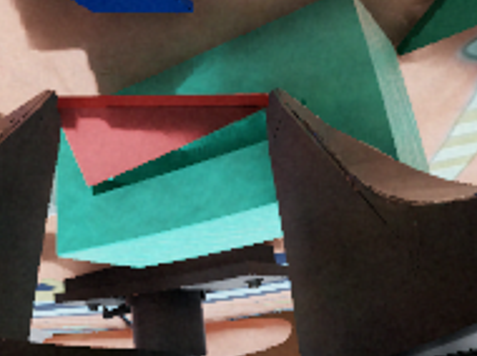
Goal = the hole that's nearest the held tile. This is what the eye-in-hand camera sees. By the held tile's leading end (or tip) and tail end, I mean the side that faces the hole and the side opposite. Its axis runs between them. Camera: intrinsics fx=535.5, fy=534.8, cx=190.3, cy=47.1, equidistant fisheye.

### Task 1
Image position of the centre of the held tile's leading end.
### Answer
(166, 148)

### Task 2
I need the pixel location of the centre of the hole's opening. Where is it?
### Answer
(186, 154)

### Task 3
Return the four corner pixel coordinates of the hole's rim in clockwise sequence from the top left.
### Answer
(91, 174), (305, 98), (310, 124), (92, 196)

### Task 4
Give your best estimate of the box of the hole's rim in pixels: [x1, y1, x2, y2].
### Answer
[91, 98, 310, 196]

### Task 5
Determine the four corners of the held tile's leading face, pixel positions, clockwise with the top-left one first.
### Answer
(90, 176), (267, 94), (269, 107), (90, 187)

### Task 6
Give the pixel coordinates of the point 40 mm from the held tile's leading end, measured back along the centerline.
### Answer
(63, 105)

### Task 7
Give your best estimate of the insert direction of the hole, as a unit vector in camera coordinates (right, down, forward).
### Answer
[0.59, 0.38, 0.72]

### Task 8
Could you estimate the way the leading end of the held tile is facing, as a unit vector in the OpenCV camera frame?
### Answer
[0.70, 0.41, 0.58]

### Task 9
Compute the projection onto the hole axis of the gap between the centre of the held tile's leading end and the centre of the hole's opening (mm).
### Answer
7 mm

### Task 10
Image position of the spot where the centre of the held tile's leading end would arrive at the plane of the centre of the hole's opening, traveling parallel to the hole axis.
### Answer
(178, 153)

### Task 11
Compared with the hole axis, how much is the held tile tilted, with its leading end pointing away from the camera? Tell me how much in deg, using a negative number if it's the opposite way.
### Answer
-10

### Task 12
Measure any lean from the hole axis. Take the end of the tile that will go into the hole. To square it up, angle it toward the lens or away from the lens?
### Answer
Away from the lens

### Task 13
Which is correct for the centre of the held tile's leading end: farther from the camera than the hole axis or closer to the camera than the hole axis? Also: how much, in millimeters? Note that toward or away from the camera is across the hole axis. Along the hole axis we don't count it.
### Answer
farther, 3 mm

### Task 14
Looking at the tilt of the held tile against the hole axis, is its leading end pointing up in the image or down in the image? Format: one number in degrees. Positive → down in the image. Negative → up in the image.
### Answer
1

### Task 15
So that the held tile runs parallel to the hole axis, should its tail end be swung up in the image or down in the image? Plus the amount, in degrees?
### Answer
down, 1°

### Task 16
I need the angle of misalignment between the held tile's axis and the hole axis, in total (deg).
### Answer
10°
